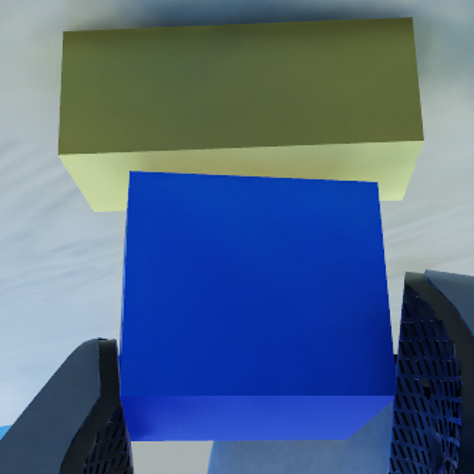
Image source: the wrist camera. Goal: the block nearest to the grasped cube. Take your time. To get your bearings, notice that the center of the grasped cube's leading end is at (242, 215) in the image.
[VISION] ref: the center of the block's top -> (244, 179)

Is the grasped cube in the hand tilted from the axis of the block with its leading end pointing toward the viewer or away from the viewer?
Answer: away
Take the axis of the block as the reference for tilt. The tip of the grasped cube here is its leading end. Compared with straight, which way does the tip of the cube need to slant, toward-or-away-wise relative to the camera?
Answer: Toward the camera
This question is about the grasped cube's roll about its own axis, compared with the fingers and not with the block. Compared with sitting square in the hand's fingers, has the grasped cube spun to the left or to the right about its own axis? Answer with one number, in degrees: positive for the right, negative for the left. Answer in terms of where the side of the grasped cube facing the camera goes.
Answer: 9
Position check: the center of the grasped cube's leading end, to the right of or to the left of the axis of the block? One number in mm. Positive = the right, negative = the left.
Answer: -0.4
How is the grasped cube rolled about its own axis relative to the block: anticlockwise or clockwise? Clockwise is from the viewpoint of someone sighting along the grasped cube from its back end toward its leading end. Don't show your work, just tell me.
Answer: clockwise
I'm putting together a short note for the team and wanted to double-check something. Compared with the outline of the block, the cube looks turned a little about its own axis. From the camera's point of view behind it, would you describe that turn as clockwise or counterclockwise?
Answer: Clockwise
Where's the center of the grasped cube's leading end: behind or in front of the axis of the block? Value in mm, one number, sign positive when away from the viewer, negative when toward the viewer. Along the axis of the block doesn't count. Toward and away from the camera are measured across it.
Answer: 2.6
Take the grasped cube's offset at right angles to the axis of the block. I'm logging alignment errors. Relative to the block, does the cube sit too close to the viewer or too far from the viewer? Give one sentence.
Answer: It sits too far from the viewer.
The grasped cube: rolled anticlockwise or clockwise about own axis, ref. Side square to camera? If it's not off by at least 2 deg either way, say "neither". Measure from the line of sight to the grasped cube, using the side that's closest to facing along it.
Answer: clockwise
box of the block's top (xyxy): [56, 140, 425, 212]
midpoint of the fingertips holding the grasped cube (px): (259, 349)
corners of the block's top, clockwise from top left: (56, 154), (425, 140), (403, 200), (93, 212)
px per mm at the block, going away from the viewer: 2.4
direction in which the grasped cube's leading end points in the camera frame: [-0.03, -0.91, 0.42]
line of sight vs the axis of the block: 68 deg
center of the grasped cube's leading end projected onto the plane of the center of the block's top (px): (242, 185)
